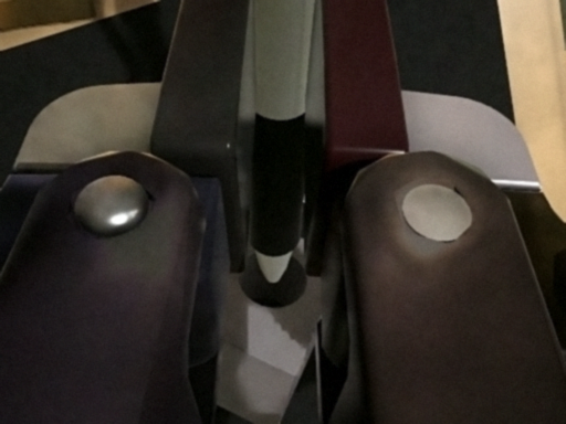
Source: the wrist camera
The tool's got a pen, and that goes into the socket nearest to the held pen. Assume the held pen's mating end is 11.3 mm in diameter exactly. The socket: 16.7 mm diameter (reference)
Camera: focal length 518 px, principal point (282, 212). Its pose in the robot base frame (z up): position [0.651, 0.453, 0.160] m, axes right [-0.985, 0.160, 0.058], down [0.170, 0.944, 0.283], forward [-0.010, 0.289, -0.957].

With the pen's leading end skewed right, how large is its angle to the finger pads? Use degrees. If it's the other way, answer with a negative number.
0
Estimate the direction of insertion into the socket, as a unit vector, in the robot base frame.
[0.23, 0.81, -0.53]
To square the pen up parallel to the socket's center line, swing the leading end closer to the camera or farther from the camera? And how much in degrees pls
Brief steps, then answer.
Leading end at (273, 276)
50 mm back along its center line: (277, 123)
If it were straight, that would be at (305, 109)
The difference has a component of 17.4 px closer to the camera
At about 3.73 px/mm, that's 17.4 / 3.73 = 4.7 mm
Its tail end leans asin(4.7 / 50) = 5° that way, so its leading end points farther from the camera
Answer: 5° closer
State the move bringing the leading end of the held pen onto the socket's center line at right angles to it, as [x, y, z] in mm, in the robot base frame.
[-0.1, -0.1, -0.2]
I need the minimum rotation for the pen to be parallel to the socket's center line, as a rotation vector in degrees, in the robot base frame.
[4, -4, -5]
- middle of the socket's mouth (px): (272, 277)
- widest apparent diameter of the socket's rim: 69 px
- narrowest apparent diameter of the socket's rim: 57 px
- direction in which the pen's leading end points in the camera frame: [-0.03, 0.60, 0.80]
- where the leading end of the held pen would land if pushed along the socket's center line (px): (272, 278)
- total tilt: 7°
